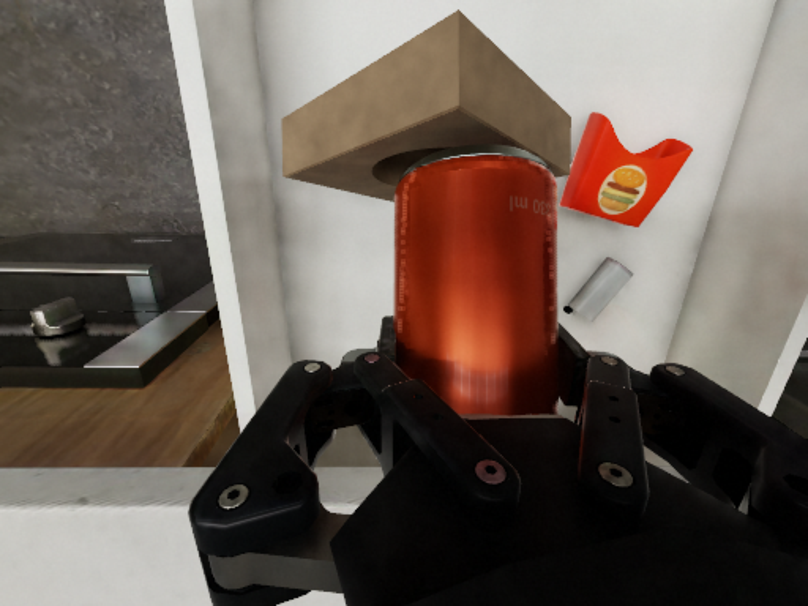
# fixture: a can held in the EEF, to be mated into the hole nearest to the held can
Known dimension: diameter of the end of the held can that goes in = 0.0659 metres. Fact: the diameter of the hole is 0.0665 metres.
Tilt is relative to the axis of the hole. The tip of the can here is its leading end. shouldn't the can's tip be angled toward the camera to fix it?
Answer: yes

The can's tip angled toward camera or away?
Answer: away

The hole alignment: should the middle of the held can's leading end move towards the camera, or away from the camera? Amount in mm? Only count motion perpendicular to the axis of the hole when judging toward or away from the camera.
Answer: Can't tell exactly from this view: somewhere between 20.0 mm away and 31.0 mm away. A closer look or another angle would help.

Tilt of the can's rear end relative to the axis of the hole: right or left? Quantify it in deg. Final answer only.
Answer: 0°

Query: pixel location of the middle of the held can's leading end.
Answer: (472,171)

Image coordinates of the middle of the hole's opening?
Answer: (438,172)

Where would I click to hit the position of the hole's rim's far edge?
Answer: (441,189)

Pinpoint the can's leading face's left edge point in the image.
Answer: (408,174)

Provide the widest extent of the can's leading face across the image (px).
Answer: 134 px

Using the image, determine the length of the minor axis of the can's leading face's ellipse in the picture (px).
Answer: 50 px

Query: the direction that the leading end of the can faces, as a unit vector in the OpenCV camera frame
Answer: [0.00, -1.00, 0.03]

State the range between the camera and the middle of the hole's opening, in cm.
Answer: 19.4 cm

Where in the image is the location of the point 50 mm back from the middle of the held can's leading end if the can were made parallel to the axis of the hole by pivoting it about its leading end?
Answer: (472,289)

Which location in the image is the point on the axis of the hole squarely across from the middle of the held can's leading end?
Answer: (438,188)

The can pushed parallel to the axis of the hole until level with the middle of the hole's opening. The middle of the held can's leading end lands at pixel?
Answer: (472,152)
